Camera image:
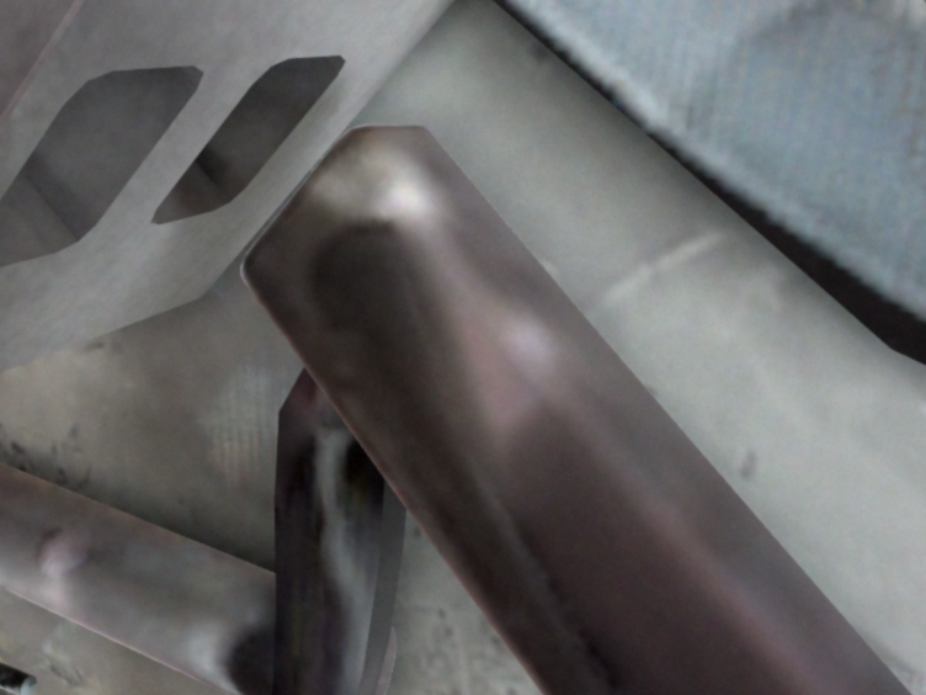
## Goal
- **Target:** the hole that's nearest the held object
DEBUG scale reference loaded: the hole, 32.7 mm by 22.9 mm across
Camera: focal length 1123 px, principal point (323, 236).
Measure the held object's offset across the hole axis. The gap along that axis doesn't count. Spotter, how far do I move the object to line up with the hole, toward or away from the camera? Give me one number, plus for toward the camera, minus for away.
+2.3 mm

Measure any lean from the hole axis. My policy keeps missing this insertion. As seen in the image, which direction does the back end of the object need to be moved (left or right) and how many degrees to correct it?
Right, 2 degrees

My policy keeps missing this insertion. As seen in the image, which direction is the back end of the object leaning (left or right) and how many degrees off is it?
Left, 2 degrees

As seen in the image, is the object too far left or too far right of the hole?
Too far right

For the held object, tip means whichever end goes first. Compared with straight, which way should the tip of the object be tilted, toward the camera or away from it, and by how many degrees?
Toward the camera, 7°
